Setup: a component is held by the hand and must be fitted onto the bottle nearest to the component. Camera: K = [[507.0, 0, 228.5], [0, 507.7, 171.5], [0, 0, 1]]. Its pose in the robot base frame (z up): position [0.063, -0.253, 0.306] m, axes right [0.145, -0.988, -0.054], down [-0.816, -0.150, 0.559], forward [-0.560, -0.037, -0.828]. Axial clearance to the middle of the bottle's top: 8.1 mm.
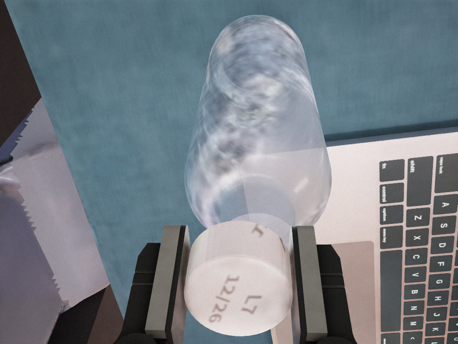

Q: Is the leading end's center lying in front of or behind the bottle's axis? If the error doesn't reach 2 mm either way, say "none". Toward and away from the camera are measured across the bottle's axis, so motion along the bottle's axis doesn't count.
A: none
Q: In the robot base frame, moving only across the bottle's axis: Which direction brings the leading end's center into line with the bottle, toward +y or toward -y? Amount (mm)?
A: 5.5 mm -y
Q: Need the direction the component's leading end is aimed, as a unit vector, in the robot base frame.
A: [-0.07, -0.01, -1.00]
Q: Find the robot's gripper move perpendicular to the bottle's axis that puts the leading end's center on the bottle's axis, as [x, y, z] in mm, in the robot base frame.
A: [1.2, -5.5, 0.0]
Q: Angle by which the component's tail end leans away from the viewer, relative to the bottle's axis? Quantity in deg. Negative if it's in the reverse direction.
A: -4
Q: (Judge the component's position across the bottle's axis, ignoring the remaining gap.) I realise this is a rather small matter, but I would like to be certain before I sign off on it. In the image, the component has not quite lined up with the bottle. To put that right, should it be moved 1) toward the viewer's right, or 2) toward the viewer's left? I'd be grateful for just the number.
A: 1
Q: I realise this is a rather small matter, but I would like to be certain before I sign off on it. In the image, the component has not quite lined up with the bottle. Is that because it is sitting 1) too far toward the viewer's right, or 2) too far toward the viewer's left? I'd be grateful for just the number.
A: 2
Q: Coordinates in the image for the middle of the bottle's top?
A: (257, 243)
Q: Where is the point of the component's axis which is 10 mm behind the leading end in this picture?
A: (238, 283)
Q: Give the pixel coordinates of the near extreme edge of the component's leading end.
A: (240, 219)
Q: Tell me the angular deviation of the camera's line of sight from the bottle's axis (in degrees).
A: 42
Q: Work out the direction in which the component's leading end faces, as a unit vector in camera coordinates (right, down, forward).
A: [0.05, -0.50, 0.86]
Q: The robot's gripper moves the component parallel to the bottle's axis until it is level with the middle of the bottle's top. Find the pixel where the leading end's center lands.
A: (240, 244)
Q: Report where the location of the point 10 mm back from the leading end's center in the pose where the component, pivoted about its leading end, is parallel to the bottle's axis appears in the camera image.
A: (238, 284)
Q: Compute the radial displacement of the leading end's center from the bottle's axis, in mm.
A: 5.6
